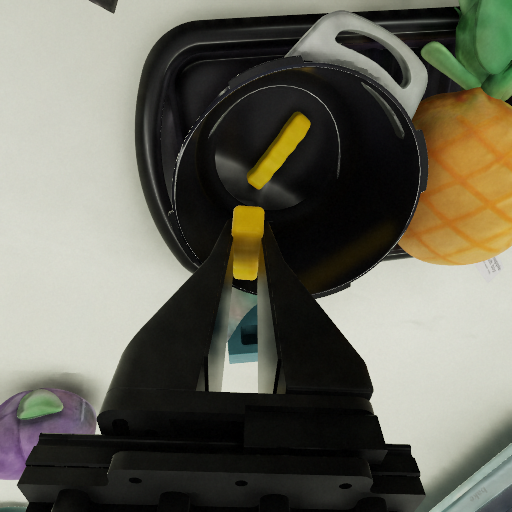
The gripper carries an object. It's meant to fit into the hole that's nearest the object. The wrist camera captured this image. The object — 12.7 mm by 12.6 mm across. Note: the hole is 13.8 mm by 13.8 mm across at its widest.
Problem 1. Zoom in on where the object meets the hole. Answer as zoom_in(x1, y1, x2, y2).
zoom_in(130, 190, 320, 380)
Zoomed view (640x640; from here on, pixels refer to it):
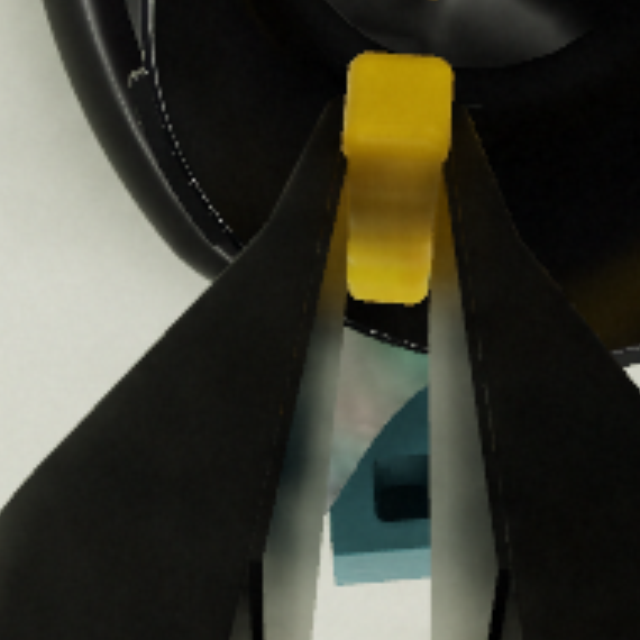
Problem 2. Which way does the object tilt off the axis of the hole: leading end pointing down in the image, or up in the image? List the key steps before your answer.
Leading end at (387, 270)
50 mm back along its center line: (395, 108)
If it were straight, that would be at (399, 89)
The difference has a component of 18.2 px down in the image
At about 7.64 px/mm, that's 18.2 / 7.64 = 2.4 mm
Its back end leans asin(2.4 / 50) = 3° that way, so its leading end points up in the image
So: up
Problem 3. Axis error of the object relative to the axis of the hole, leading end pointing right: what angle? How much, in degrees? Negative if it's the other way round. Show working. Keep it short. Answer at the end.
Leading end at (387, 270)
50 mm back along its center line: (395, 108)
If it were straight, that would be at (399, 89)
The difference has a component of 3.8 px left
At about 8.96 px/mm, that's 3.8 / 8.96 = 0.4 mm
Its back end leans asin(0.4 / 50) = 0° that way
So: 0
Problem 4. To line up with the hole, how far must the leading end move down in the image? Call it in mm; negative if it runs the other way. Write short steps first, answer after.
Leading end at (387, 270), hole at (406, 487)
Gap along the axis ≈ 86.6 mm
Pushed straight in, it lands at (376, 433)
Its miss has a component of 53.8 px up in the image
Scale that way ≈ 4.63 px/mm
Offset = 53.8 / 4.63 = 11.6 mm
So: 11.6
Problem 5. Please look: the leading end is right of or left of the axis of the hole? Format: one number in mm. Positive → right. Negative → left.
-6.3
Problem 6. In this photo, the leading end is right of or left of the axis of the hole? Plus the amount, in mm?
6.3 mm left
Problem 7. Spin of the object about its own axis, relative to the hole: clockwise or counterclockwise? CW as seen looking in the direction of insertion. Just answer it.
clockwise
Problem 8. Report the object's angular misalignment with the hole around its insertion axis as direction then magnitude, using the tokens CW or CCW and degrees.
CW 8
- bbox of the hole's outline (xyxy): [371, 452, 441, 523]
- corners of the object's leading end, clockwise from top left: (355, 233), (424, 237), (420, 308), (349, 303)
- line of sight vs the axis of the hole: 14°
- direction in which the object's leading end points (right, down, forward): [-0.05, 0.40, 0.92]
